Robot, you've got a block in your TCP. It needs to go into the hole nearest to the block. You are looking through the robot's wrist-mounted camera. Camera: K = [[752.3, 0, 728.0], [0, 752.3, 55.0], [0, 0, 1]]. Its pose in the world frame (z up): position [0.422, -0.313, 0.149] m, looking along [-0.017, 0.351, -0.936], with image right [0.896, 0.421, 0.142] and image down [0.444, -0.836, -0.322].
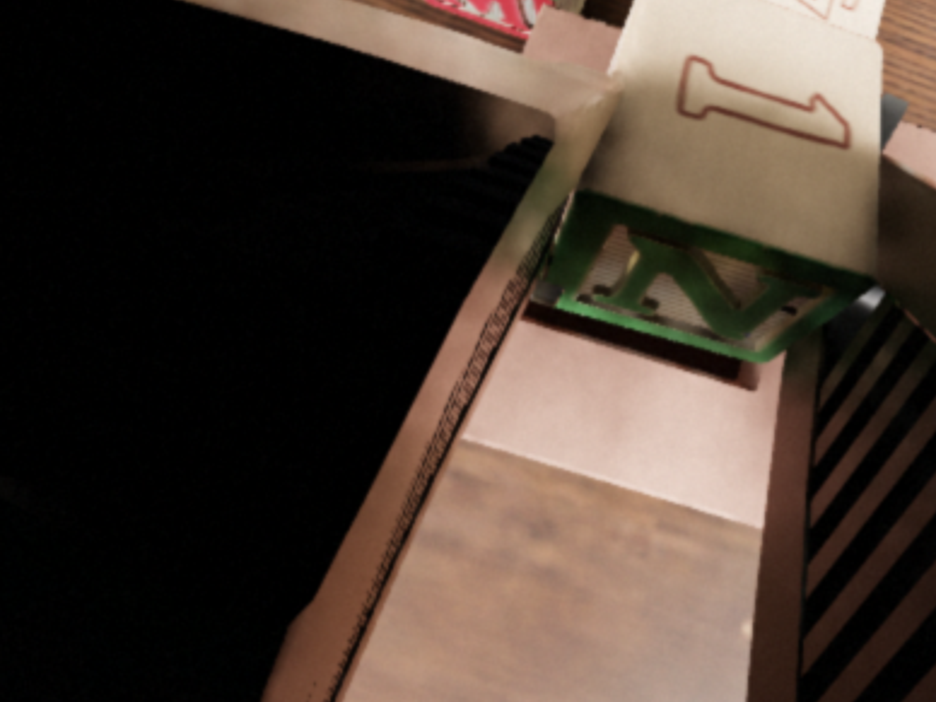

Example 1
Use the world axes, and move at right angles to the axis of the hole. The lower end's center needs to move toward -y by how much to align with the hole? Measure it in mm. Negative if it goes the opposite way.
-1
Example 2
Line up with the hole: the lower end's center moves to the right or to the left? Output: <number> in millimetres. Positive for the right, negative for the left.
0
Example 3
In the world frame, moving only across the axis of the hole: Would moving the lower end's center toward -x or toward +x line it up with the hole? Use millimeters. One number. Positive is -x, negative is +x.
0
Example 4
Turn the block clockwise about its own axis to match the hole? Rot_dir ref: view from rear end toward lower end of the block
Yes
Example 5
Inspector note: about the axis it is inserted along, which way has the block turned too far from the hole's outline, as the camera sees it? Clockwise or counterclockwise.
counterclockwise
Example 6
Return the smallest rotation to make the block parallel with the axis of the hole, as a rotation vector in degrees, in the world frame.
[21, -3, 0]
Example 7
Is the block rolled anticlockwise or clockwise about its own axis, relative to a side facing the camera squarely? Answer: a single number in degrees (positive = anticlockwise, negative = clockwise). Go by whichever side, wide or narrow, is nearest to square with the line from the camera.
20
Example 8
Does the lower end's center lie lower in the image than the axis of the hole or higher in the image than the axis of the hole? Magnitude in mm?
1 mm lower
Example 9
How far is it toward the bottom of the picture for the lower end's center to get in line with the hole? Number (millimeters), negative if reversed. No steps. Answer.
-1
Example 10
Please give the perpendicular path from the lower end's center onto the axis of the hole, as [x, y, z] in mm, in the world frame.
[-0.2, 0.6, 0.0]
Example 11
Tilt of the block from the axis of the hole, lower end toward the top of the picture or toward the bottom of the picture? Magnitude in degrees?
17° down
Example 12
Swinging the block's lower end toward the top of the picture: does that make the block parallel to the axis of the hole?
Yes
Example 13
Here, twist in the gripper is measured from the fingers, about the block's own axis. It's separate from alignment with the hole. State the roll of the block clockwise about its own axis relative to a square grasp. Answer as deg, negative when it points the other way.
-3
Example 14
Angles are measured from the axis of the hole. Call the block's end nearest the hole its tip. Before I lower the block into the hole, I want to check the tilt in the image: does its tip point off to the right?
No
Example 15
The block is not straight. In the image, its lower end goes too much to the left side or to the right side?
left
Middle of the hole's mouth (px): (672, 224)
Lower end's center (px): (675, 222)
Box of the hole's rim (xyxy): [504, 72, 819, 393]
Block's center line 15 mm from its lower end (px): (711, 170)
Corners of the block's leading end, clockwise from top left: (598, 97), (789, 159), (765, 367), (530, 301)
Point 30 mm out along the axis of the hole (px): (692, 192)
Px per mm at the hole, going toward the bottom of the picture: 7.2
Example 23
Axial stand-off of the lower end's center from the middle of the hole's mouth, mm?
Unclear when looking along the axis: roughly 1 to 13 mm. A look from the side would settle it.
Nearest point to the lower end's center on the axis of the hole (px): (676, 217)
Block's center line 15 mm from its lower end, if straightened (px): (685, 207)
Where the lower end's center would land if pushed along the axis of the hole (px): (671, 228)
